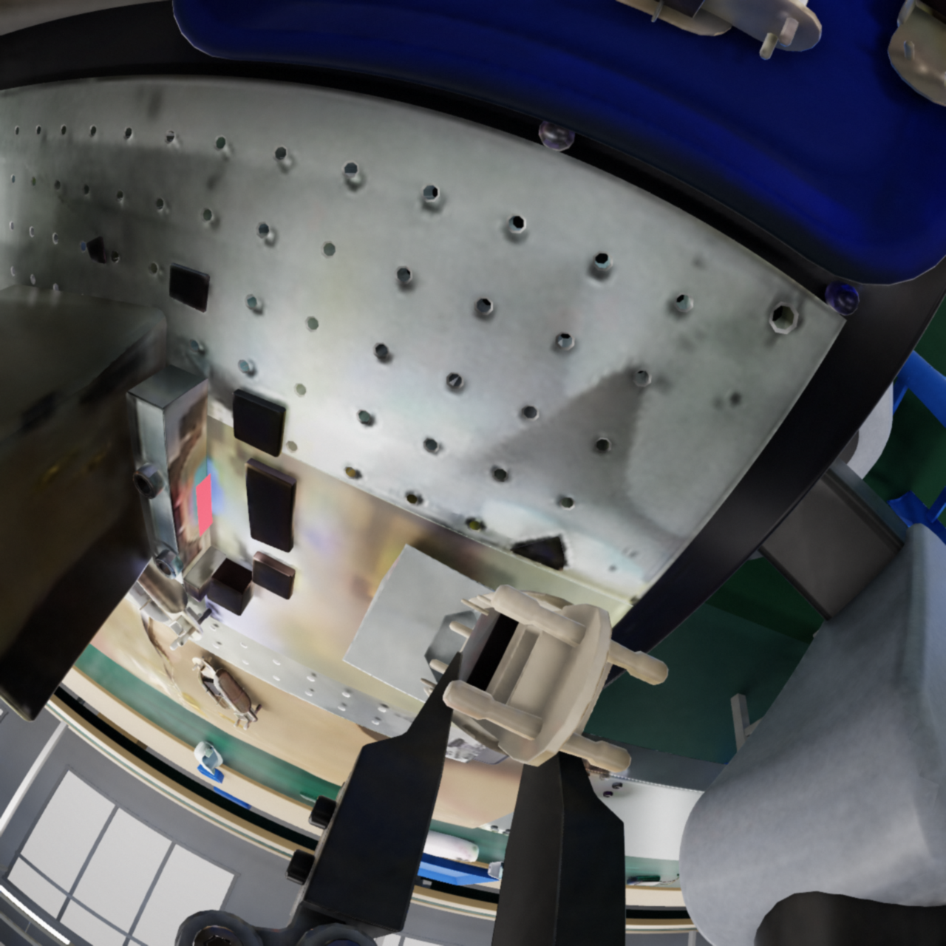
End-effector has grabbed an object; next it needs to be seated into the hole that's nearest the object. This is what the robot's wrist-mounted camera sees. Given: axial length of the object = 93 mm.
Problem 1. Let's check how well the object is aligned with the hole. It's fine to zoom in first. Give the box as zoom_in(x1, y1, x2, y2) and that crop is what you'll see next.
zoom_in(360, 520, 580, 740)
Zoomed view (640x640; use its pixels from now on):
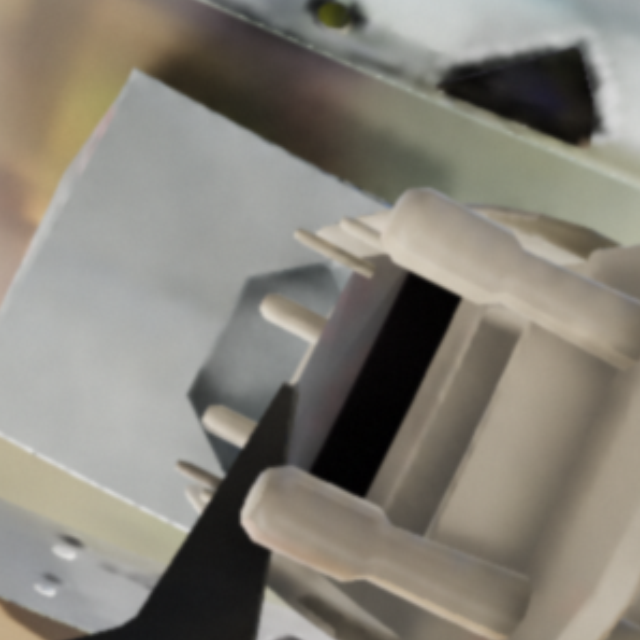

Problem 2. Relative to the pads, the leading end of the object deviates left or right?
Left

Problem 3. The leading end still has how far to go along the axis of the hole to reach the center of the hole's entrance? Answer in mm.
Hard to tell when looking along the axis: probably 1 to 18 mm. A side view would settle it.
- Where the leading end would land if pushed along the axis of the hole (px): (285, 387)
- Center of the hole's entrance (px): (289, 371)
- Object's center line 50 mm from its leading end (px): (417, 430)
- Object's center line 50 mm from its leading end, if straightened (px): (415, 425)
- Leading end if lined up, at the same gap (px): (300, 374)
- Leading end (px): (296, 391)

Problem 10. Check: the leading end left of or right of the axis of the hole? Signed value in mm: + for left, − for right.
0

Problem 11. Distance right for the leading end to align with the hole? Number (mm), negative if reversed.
0

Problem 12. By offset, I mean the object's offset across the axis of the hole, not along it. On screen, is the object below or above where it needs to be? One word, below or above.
below

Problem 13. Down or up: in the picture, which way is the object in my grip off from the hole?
down

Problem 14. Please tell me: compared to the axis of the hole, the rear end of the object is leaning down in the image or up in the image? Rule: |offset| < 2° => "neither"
neither
